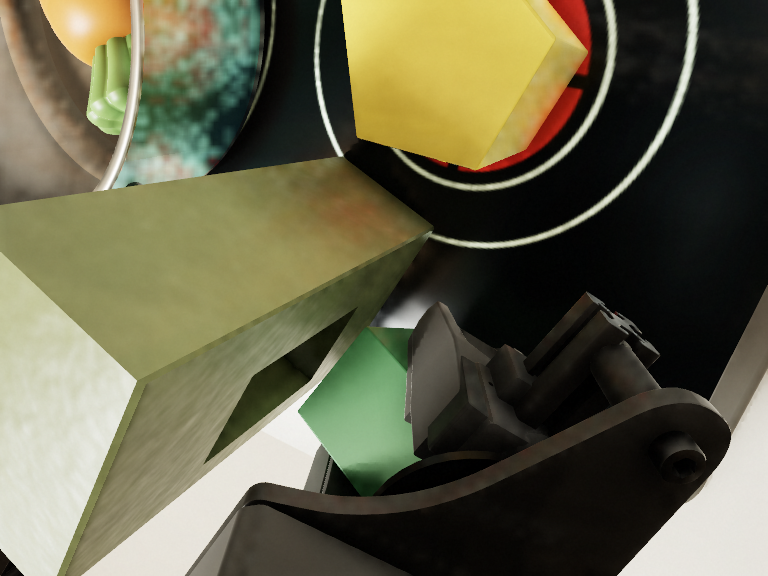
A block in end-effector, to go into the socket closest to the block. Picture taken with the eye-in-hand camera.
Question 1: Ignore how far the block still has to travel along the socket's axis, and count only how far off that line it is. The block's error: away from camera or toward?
Away from the camera.

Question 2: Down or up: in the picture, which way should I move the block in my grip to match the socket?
down

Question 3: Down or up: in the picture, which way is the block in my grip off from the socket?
up

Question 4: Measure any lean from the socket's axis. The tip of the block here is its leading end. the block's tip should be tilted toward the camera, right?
yes

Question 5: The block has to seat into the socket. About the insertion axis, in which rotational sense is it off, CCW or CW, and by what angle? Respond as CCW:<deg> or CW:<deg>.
CW:14

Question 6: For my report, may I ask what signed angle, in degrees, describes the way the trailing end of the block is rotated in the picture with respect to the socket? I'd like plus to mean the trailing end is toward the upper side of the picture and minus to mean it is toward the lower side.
-9°
